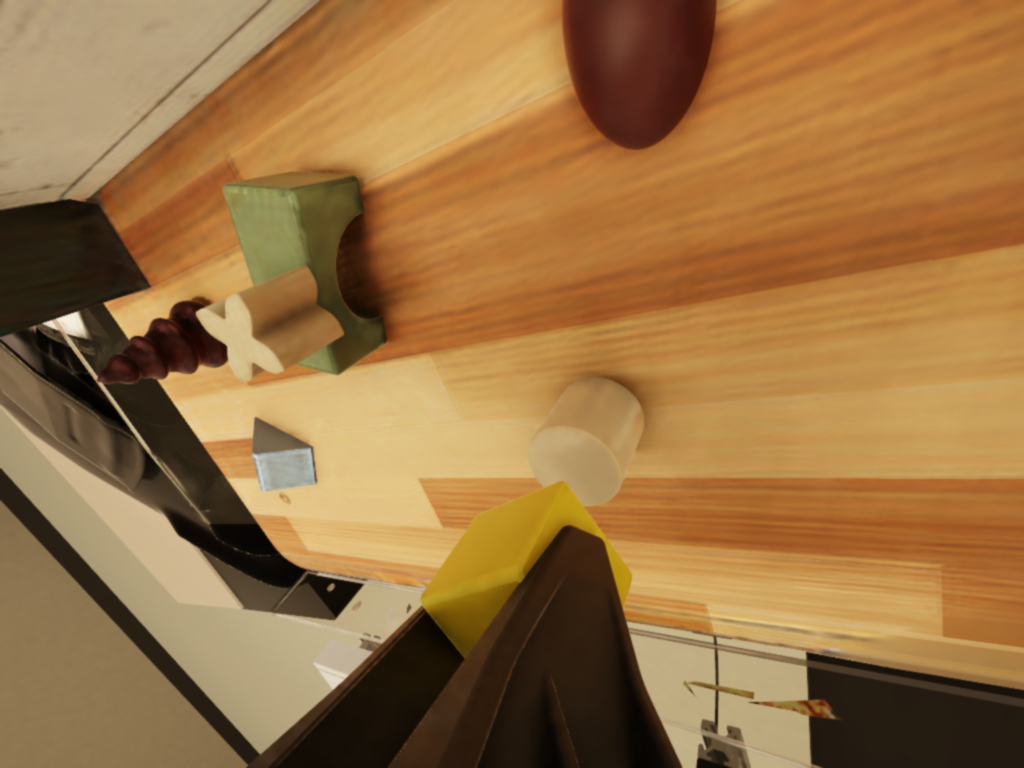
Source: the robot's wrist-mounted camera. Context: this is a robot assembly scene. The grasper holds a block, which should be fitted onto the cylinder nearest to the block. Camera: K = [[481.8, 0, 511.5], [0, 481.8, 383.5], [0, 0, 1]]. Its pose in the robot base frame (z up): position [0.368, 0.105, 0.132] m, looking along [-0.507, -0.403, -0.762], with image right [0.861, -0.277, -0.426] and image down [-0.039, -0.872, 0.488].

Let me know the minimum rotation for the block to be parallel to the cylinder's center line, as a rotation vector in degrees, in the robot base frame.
[5, -4, 0]
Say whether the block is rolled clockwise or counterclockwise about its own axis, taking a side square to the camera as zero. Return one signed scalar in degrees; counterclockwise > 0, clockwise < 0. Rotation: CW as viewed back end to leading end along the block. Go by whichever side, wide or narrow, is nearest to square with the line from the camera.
-35
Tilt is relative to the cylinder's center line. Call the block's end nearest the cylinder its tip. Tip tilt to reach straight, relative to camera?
6° toward the camera.
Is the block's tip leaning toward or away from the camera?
It's leaning away from the camera.
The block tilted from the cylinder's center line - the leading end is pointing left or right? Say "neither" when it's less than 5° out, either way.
neither
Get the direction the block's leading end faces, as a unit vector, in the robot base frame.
[-0.07, -0.08, -0.99]
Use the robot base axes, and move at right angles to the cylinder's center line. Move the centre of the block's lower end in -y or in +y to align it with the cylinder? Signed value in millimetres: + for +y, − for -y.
2.2
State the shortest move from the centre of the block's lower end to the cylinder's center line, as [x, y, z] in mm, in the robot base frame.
[-3.3, 2.2, 0.0]
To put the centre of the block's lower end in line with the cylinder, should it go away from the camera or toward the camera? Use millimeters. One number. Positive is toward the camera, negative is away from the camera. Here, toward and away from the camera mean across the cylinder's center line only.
0.0
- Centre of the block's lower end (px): [551, 542]
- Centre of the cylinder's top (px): [572, 468]
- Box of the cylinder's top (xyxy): [526, 427, 621, 507]
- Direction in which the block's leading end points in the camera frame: [0.39, -0.41, 0.82]
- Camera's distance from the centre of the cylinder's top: 14.3 cm
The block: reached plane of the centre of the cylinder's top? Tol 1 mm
No
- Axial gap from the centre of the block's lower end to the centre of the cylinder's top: 25.8 mm
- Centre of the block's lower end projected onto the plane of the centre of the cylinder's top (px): [584, 475]
